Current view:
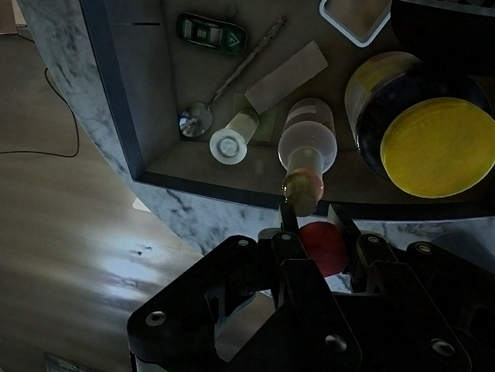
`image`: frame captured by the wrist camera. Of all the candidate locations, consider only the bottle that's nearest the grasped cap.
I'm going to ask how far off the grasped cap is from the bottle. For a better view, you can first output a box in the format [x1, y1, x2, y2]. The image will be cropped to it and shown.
[250, 150, 370, 270]
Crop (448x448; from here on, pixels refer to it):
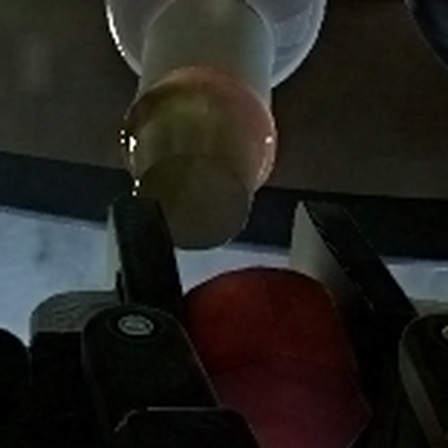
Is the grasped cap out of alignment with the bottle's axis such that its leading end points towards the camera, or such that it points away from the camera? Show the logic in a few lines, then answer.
Leading end at [253, 331]
10 mm back along its center line: [266, 390]
If it were straight, that would be at [252, 382]
The difference has a component of 8.6 px away from the camera
At about 6.18 px/mm, that's 8.6 / 6.18 = 1.4 mm
Its tail end leans asin(1.4 / 10) = 8° that way, so its leading end points towards the camera
So: towards
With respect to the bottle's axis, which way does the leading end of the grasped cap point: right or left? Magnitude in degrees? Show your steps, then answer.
Leading end at [253, 331]
10 mm back along its center line: [266, 390]
If it were straight, that would be at [252, 382]
The difference has a component of 14.5 px right
At about 8.25 px/mm, that's 14.5 / 8.25 = 1.8 mm
Its tail end leans asin(1.8 / 10) = 10° that way, so its leading end points left
So: left, 10°
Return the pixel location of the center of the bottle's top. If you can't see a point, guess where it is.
[191, 203]
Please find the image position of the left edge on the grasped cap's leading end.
[163, 334]
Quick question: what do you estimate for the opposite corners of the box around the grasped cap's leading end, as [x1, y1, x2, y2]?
[165, 266, 343, 389]
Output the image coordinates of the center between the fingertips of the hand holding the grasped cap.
[220, 254]
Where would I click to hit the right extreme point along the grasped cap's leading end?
[344, 328]
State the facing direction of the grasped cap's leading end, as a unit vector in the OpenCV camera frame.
[0.03, -0.60, 0.80]
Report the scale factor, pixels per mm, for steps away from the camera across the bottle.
5.4
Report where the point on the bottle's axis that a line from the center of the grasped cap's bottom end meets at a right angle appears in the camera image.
[179, 321]
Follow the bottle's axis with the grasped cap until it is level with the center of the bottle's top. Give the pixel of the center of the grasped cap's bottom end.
[255, 210]
